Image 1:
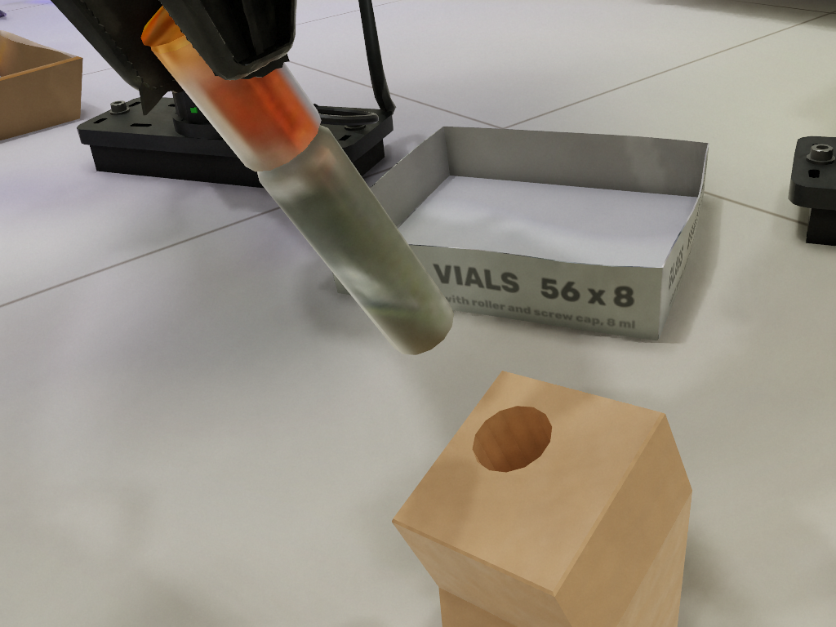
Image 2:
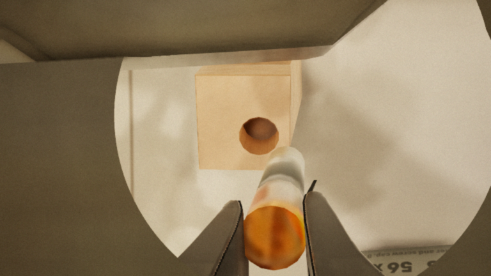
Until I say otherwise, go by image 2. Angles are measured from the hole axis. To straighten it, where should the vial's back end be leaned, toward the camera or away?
It should be leaned away from the camera.
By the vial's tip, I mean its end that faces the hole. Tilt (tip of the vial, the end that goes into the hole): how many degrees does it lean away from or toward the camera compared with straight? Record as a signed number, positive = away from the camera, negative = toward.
8°
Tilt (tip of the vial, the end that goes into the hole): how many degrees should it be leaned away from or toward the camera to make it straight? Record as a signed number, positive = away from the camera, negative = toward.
-8°
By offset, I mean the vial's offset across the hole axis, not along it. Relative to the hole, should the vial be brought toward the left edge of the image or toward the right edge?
It should be brought toward the left edge.
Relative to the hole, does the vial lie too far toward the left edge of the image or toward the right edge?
It lies too far toward the right edge.
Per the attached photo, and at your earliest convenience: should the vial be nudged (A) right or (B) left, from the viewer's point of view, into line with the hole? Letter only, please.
B
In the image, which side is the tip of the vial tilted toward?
Right
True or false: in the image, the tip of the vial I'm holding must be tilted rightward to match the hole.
False
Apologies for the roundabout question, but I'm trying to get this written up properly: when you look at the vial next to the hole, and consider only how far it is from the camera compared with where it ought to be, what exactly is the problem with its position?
It's too far from the camera
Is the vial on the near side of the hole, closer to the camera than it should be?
No
